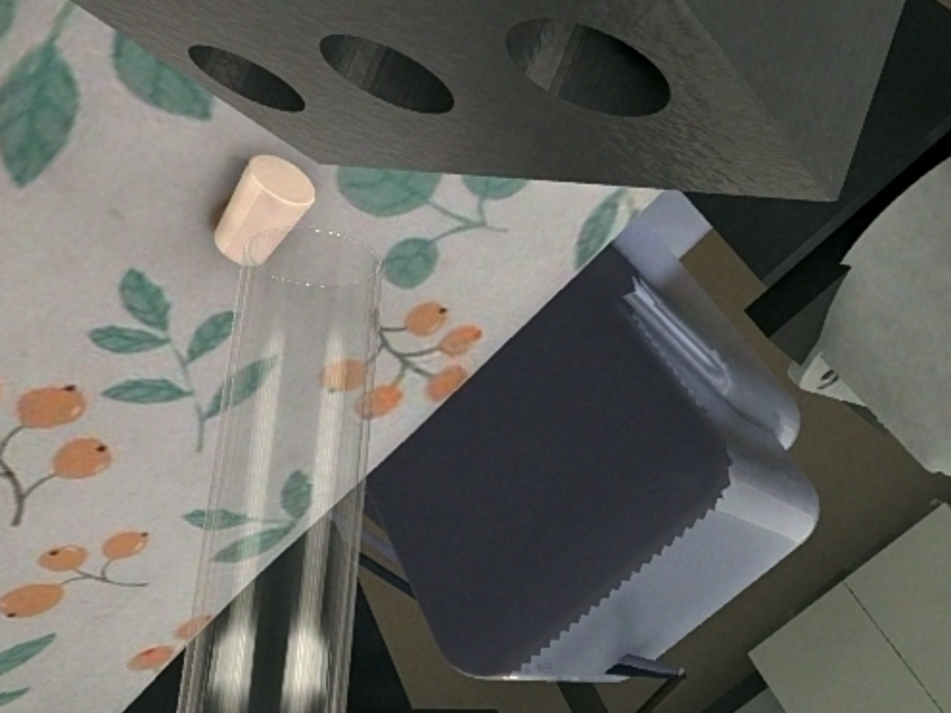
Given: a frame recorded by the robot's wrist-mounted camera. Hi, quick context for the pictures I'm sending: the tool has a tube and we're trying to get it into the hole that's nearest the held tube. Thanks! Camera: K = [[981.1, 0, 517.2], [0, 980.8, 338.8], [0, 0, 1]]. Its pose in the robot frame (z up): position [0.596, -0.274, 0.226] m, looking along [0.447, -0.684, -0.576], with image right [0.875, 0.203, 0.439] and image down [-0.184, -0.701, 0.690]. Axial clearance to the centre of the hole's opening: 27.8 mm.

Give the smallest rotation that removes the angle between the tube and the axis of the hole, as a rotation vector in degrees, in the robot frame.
[16, -15, -1]
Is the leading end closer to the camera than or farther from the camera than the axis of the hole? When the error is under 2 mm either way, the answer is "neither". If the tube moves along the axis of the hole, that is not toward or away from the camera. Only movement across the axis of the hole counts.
farther
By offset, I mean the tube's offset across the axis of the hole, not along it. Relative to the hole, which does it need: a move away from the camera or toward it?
toward
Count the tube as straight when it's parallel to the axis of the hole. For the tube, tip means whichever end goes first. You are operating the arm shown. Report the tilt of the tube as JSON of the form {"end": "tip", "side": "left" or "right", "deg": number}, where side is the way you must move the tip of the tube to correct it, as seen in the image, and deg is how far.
{"end": "tip", "side": "right", "deg": 15}
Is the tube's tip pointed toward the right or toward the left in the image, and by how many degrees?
Toward the left, 15°
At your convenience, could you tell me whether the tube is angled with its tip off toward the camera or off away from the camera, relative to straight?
Away
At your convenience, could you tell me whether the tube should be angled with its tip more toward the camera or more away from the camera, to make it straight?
Toward
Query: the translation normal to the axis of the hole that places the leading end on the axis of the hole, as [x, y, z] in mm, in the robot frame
[-1.2, 2.4, 1.4]
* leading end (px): [314, 257]
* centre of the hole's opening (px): [387, 76]
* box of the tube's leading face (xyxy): [243, 224, 384, 285]
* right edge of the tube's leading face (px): [382, 269]
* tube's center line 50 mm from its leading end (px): [273, 622]
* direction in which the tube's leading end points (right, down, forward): [0.03, -0.93, 0.36]
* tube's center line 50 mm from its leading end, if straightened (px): [168, 595]
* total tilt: 22°
